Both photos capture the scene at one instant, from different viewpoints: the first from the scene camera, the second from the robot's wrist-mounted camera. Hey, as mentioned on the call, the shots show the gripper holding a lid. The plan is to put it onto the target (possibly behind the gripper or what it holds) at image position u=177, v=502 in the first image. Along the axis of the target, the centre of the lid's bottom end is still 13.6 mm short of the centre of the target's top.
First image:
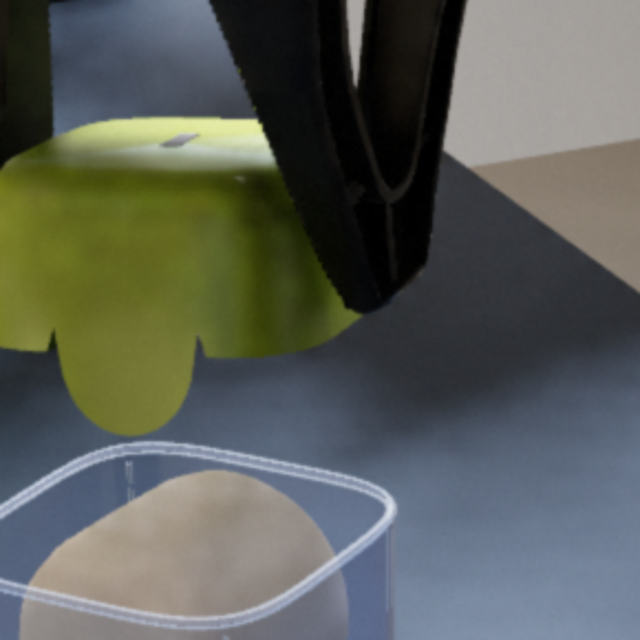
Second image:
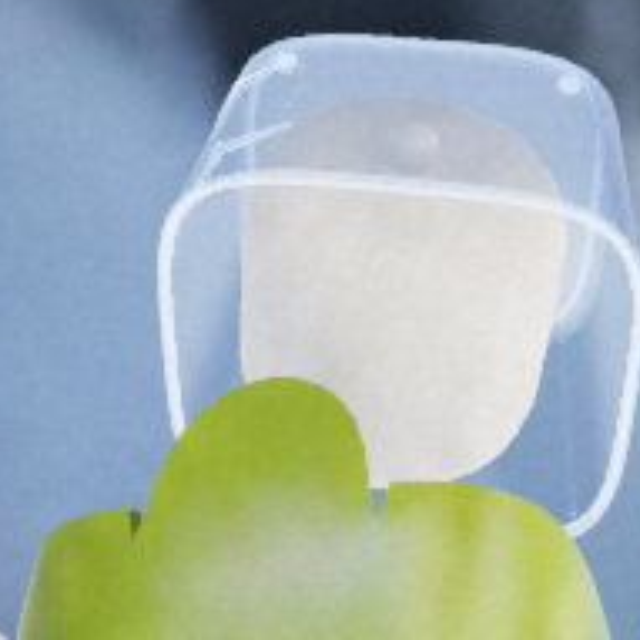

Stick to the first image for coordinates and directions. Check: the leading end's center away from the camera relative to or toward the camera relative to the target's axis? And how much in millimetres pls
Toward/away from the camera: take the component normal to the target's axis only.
away, 2 mm
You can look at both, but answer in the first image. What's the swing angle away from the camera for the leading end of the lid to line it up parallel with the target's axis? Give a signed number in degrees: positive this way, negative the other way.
9
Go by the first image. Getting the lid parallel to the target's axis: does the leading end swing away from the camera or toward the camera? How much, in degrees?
away, 9°
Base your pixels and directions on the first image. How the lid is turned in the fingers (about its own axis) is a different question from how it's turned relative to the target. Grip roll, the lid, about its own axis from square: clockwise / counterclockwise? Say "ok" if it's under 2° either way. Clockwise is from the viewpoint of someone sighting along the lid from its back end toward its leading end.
counterclockwise
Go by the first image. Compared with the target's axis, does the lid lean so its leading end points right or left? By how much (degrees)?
left, 1°
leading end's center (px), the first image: (187, 392)
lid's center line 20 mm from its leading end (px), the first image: (182, 229)
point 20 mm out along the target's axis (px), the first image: (169, 349)
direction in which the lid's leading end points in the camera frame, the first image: [0.03, 0.98, 0.21]
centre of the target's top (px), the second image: (379, 402)
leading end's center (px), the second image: (352, 539)
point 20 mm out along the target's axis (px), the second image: (351, 587)
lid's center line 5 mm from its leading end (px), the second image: (348, 596)
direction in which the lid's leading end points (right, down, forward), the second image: [0.08, -0.61, 0.79]
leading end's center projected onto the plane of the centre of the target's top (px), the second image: (371, 419)
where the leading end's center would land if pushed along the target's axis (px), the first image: (193, 496)
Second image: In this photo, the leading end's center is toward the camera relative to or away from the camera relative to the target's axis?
away
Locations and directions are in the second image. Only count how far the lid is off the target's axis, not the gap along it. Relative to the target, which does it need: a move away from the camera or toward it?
toward
